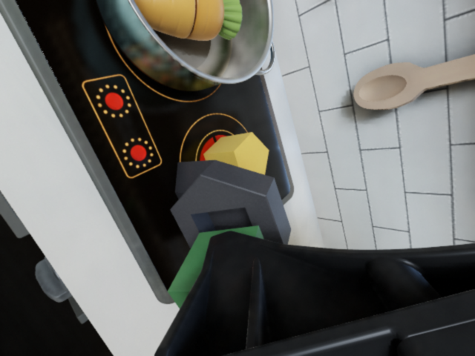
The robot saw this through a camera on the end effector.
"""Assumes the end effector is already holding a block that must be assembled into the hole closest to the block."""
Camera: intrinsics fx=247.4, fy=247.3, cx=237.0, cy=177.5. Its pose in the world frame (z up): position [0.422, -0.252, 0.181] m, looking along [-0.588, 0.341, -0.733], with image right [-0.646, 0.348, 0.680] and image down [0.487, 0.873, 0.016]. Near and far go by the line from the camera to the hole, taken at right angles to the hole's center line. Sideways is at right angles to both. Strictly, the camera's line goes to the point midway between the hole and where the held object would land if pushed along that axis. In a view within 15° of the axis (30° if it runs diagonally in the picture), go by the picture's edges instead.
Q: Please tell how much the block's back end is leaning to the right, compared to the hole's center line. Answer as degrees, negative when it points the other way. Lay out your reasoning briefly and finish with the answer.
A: Leading end at [235, 246]
10 mm back along its center line: [231, 260]
If it were straight, that would be at [229, 259]
The difference has a component of 1.7 px to the right
At about 1.88 px/mm, that's 1.7 / 1.88 = 0.9 mm
Its back end leans asin(0.9 / 10) = 5° that way, so its leading end points to the left
=> 5
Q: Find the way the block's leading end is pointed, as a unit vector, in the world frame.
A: [-0.89, -0.07, -0.45]
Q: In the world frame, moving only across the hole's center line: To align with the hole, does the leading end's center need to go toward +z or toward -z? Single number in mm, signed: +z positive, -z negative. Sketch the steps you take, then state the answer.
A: Move to the right ≈ -10.6 mm, along [-0.28, 0.69, 0.67]
Move away from the viewer ≈ 7.2 mm, along [0.27, 0.73, -0.63]
z: -10.6 × 0.67 + 7.2 × -0.63 = -11.6 mm
=> -11.6
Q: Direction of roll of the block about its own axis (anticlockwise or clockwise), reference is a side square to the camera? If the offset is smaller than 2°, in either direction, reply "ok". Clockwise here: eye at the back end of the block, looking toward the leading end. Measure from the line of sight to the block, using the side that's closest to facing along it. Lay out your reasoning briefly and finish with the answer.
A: Across its leading end, its midline runs from [208, 249] to [266, 243]
Square to the camera, that would run from [206, 235] to [266, 257]
So it's rolled about 35° anticlockwise
=> anticlockwise
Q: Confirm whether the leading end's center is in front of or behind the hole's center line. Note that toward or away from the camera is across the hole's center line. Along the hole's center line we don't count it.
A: in front
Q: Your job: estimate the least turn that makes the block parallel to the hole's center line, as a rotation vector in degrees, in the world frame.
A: [2, 4, -4]
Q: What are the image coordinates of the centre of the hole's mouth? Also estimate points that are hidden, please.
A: [224, 230]
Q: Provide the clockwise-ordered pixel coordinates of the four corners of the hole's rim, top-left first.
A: [190, 214], [245, 207], [260, 246], [207, 249]
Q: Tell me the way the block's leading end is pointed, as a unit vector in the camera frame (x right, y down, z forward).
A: [0.25, -0.50, 0.83]
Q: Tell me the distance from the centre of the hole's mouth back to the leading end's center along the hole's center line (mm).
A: 14.0
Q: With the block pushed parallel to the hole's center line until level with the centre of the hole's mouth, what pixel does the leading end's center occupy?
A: [243, 230]
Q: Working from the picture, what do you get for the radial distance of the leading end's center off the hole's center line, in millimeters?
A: 12.8
